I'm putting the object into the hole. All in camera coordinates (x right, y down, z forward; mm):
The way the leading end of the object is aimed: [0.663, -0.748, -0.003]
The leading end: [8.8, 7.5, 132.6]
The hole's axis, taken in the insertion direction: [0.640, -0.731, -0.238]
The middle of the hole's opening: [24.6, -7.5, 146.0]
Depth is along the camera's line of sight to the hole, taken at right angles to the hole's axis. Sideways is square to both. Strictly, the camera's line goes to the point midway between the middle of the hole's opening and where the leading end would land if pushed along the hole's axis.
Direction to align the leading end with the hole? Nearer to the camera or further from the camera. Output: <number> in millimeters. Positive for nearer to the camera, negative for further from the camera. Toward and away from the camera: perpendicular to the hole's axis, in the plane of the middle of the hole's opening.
-18.3

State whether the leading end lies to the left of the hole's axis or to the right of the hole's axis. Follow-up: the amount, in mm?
Left, 0.4 mm

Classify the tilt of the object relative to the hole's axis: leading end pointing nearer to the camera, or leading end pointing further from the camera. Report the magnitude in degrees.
Further, 14°
